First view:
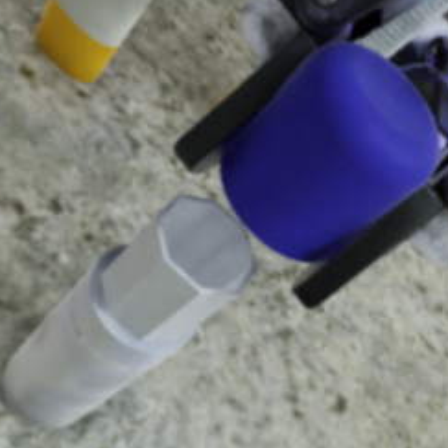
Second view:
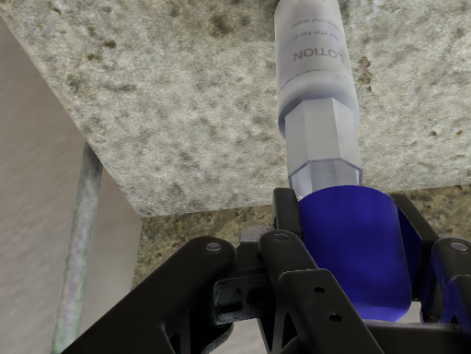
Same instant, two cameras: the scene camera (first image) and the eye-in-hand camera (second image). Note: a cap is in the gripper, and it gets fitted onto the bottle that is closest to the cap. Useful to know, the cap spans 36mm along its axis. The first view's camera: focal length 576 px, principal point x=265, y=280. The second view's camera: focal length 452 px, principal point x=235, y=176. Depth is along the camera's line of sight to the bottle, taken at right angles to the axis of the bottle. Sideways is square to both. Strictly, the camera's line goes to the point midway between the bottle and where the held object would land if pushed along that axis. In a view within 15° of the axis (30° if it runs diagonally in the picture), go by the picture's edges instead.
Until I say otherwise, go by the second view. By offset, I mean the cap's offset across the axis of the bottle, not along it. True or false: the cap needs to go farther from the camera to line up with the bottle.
True
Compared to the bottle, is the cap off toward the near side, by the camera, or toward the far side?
Toward the near side, 7.2 mm.
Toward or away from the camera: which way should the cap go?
Away from the camera
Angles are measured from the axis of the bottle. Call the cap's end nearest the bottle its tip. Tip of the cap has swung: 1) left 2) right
2
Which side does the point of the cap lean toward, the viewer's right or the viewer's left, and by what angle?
The viewer's right, 2°
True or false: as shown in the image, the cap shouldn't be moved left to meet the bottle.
False
